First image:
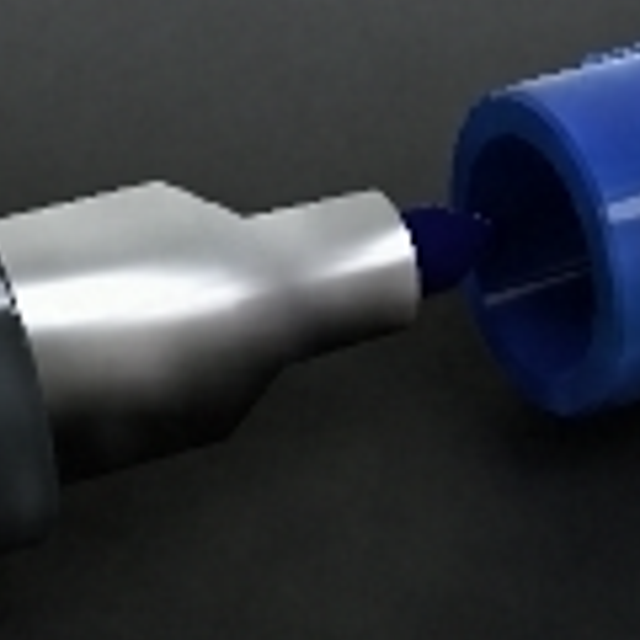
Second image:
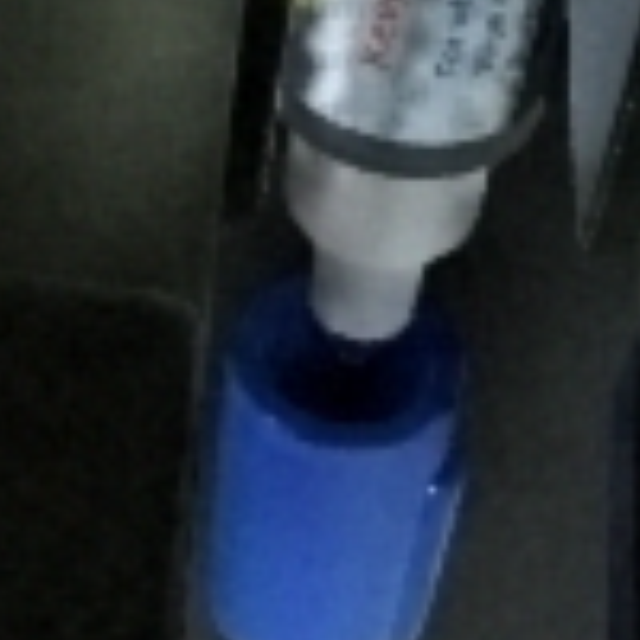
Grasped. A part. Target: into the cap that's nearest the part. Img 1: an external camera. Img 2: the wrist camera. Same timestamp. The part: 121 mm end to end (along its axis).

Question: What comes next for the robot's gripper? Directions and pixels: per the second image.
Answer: It's lined up and straight, so slide it straight in.

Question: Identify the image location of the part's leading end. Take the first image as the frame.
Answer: (494, 232)

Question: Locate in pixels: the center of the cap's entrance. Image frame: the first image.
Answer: (528, 258)

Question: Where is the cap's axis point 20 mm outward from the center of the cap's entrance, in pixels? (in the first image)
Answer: (179, 357)

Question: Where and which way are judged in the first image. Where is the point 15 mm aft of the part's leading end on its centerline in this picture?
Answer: (229, 301)

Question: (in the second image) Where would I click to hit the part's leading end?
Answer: (351, 357)

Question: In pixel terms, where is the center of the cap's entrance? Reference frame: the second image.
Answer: (347, 354)

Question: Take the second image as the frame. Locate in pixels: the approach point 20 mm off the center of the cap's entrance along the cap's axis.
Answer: (379, 162)

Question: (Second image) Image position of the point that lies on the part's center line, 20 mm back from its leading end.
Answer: (386, 164)

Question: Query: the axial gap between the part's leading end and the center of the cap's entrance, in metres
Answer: 0.002

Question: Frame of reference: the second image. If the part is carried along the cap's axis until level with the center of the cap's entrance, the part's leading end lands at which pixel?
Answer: (348, 374)

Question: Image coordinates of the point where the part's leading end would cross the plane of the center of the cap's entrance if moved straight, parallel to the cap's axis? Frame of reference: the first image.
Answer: (527, 223)
